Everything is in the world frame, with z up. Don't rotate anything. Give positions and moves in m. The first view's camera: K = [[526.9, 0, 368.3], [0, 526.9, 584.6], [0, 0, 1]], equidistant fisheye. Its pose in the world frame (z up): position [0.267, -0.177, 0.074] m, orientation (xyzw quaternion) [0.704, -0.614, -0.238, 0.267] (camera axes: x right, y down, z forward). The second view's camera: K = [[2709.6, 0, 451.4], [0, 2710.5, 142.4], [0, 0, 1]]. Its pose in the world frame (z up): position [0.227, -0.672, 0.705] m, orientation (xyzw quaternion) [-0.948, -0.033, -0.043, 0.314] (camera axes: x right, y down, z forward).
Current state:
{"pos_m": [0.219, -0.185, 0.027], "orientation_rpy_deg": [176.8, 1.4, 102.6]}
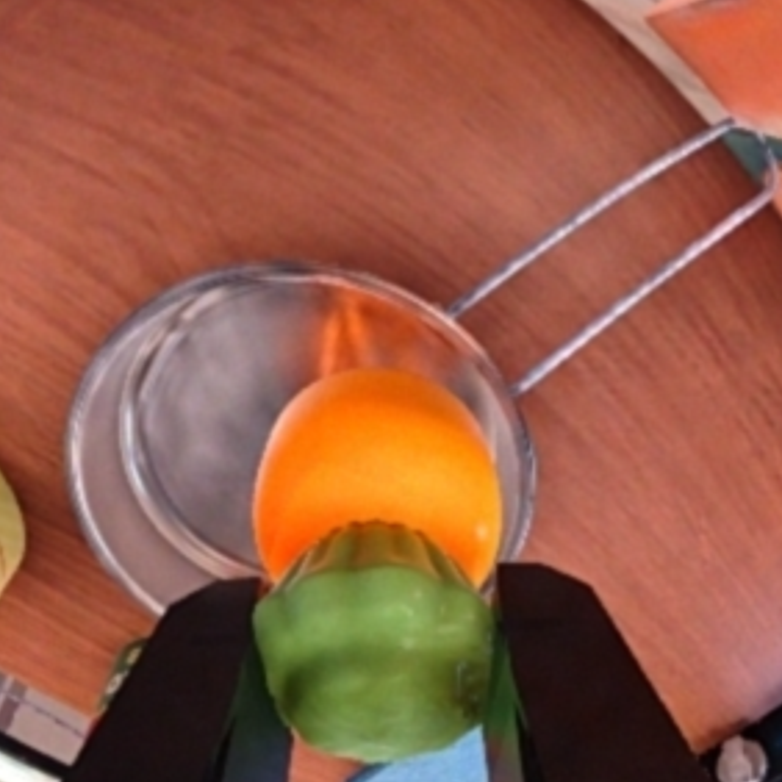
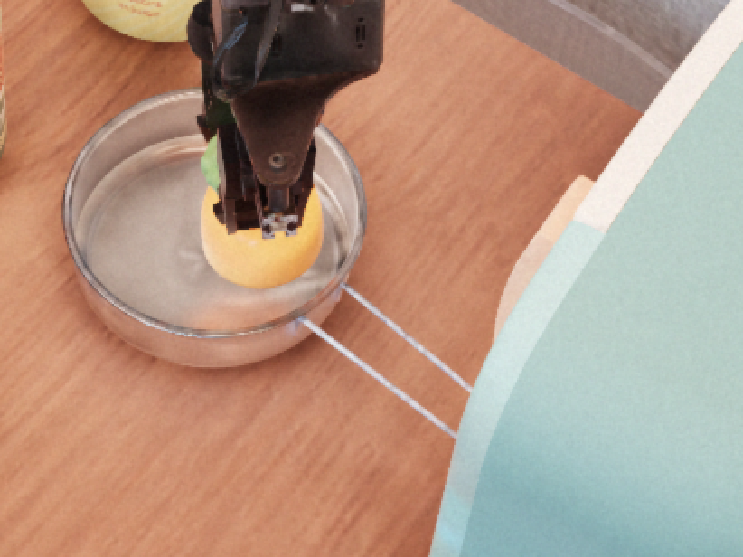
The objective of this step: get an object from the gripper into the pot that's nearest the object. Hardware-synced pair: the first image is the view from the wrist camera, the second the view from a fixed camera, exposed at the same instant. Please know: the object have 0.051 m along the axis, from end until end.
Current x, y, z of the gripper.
[0.219, -0.185, 0.027]

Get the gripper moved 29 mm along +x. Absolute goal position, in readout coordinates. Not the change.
[0.248, -0.185, 0.027]
